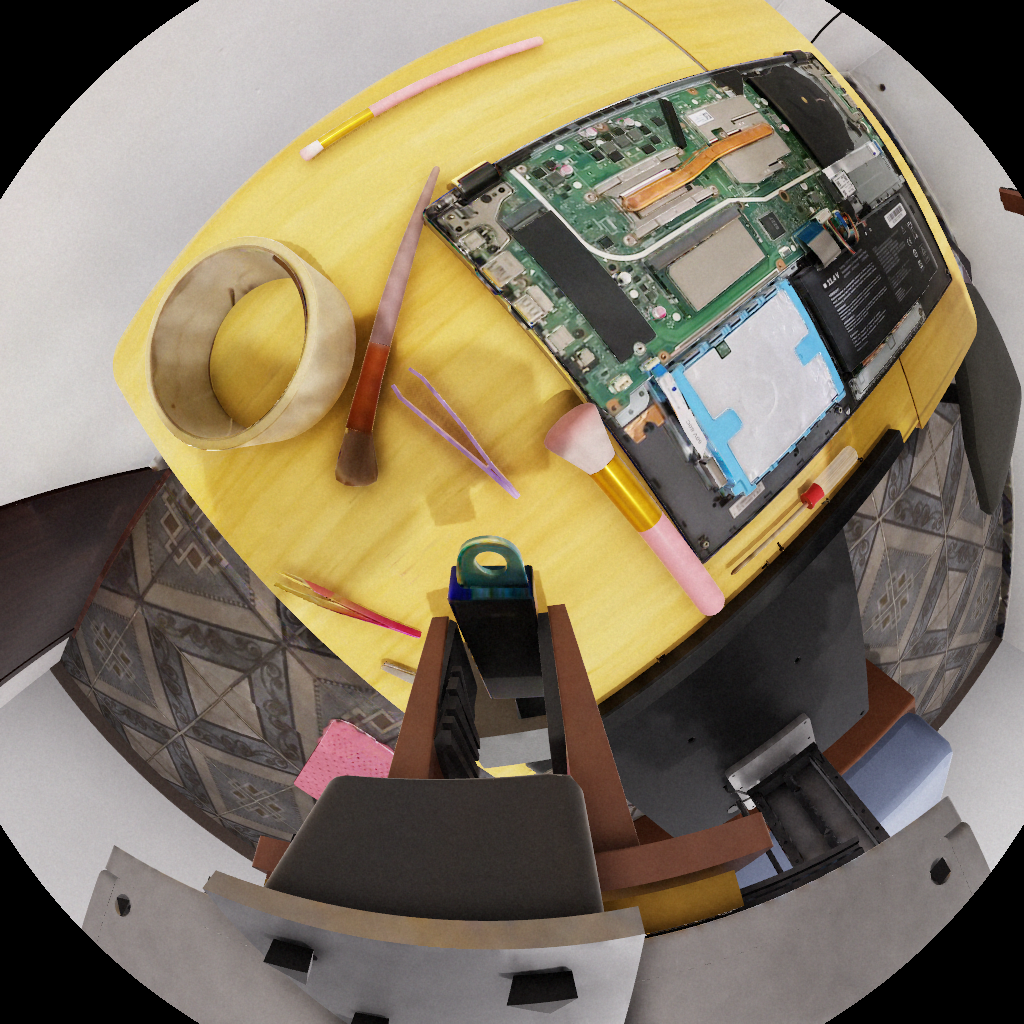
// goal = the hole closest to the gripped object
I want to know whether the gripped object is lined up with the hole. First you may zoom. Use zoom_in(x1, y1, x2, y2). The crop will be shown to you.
zoom_in(360, 530, 650, 820)
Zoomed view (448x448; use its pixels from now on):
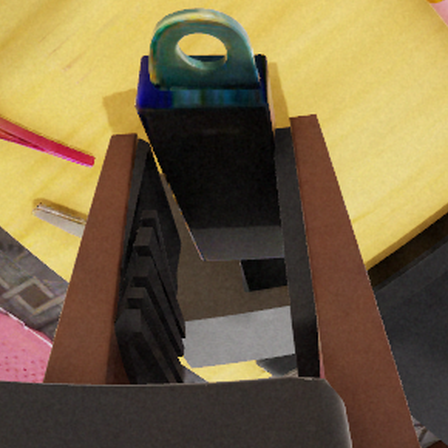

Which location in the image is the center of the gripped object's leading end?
(245, 240)

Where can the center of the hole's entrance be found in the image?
(279, 269)

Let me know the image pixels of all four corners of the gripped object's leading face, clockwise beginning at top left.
(202, 223), (288, 218), (290, 258), (201, 262)

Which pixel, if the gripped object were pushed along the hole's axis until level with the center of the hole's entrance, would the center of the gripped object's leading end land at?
(261, 298)

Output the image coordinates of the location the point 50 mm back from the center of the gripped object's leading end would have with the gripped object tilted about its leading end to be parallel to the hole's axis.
(202, 77)

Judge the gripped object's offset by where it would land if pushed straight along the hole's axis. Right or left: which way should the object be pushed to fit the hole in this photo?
It should be pushed to the right.

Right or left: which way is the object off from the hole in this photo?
It's off to the left.

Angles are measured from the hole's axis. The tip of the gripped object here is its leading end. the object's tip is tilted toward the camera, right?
no

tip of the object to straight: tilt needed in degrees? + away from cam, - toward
-5°

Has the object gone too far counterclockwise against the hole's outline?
No

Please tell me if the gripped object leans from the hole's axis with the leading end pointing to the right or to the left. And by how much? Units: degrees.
left, 1°

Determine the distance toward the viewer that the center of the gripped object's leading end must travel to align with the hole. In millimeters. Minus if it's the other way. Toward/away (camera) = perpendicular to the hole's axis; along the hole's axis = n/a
-6.8

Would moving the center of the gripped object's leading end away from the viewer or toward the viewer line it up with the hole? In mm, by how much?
away, 6.8 mm

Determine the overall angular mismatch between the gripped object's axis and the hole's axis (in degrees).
5°
